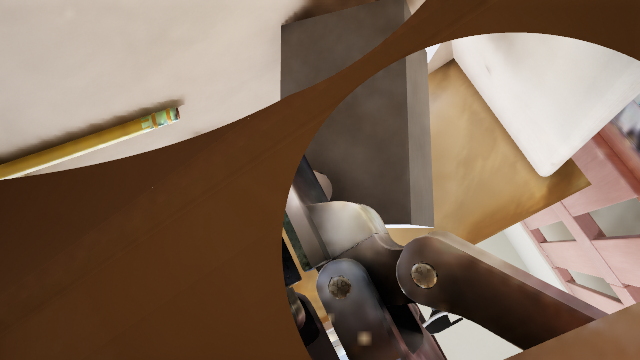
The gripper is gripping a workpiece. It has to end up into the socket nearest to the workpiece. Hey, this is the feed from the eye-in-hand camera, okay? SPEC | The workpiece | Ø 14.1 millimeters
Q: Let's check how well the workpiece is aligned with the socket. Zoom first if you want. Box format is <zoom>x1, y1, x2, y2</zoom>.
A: <zoom>280, 160, 380, 260</zoom>
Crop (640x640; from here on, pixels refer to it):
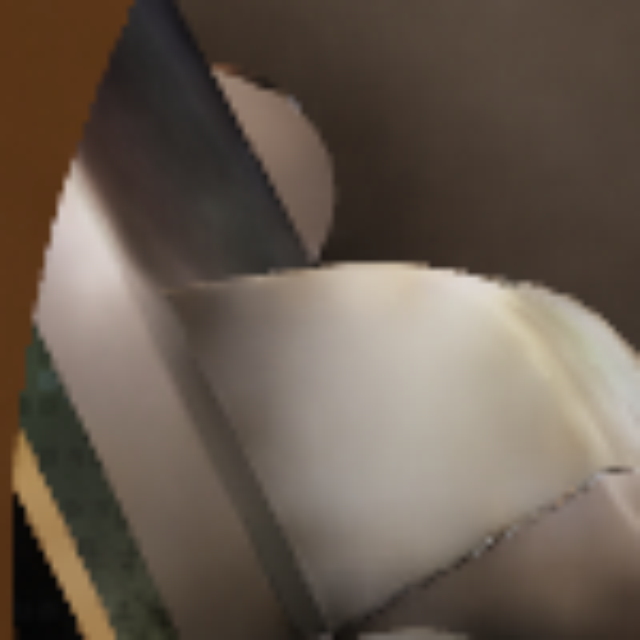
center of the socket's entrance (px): (204, 195)
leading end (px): (238, 202)
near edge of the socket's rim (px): (321, 222)
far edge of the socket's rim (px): (91, 168)
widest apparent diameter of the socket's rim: 263 px
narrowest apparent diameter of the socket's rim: 234 px
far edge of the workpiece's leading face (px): (139, 179)
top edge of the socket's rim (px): (234, 66)
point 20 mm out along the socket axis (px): (47, 158)
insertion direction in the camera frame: [0.41, 0.13, 0.90]
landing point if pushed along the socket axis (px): (254, 206)
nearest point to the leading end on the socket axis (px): (186, 190)

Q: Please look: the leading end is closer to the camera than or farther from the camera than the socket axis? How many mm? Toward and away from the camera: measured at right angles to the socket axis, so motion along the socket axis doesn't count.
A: closer, 4 mm
